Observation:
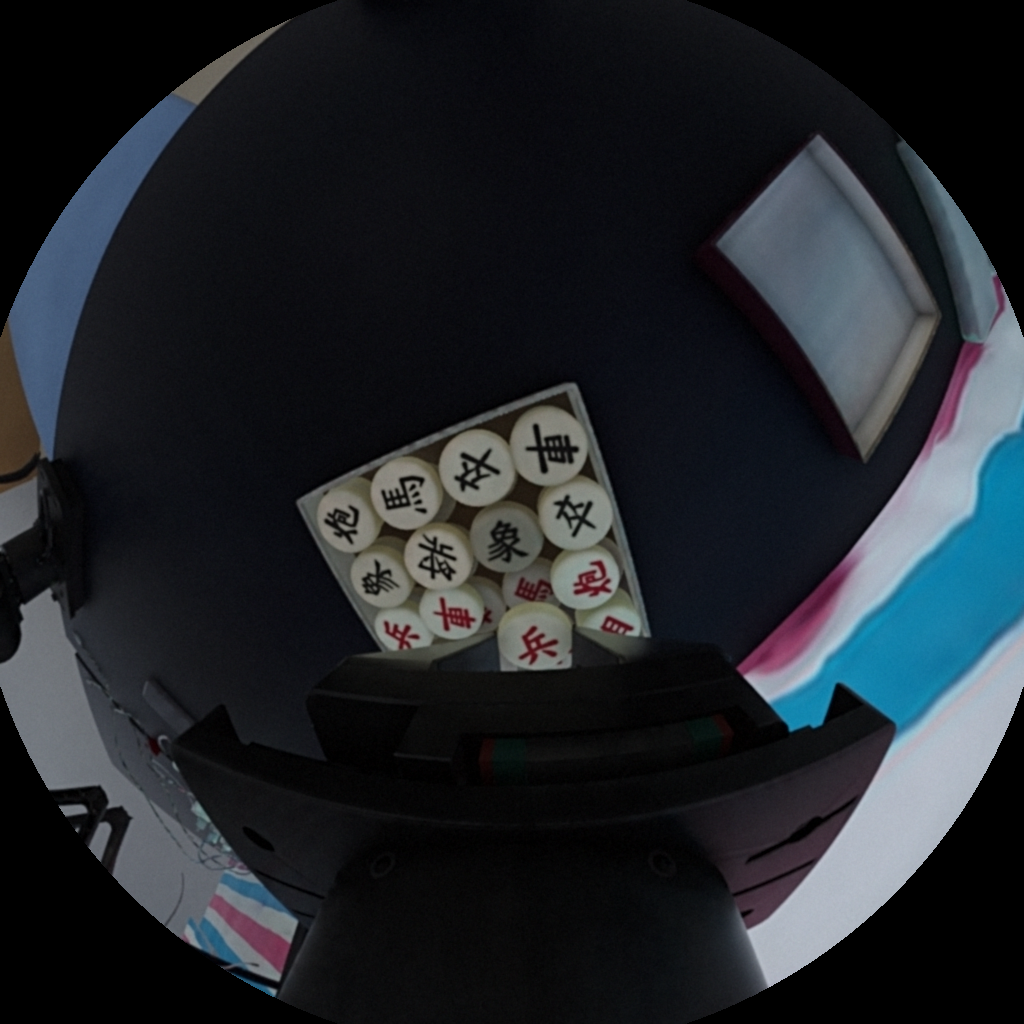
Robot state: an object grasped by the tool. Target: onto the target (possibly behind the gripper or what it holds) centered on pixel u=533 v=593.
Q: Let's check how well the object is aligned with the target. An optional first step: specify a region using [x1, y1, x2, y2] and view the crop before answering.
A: [460, 540, 600, 680]
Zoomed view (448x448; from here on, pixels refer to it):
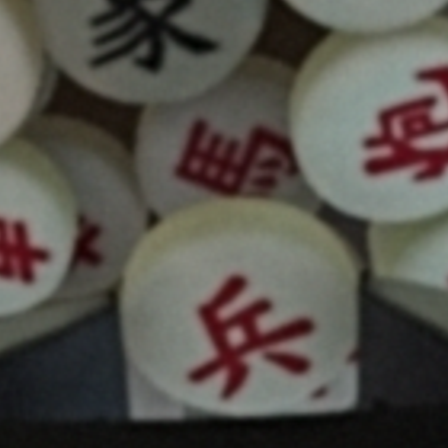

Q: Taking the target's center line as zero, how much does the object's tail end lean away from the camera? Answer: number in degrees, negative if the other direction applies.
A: 0

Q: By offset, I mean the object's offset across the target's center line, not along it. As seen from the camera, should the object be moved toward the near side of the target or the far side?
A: near

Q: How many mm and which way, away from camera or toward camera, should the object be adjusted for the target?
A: 2.7 mm toward the camera.

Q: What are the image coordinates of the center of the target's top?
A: (236, 170)

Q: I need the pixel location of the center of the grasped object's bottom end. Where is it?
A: (240, 284)

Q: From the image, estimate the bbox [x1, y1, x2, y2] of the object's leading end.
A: [126, 190, 354, 367]

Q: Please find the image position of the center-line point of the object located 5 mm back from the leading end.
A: (240, 310)

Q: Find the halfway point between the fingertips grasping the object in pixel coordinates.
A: (240, 341)

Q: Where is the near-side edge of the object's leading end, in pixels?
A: (238, 190)

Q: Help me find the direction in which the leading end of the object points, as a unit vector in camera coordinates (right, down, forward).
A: [0.05, -0.34, 0.94]

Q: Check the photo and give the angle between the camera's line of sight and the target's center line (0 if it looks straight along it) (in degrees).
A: 32°

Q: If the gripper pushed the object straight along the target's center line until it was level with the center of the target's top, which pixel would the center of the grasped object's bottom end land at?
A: (237, 187)

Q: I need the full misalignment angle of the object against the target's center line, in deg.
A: 1°
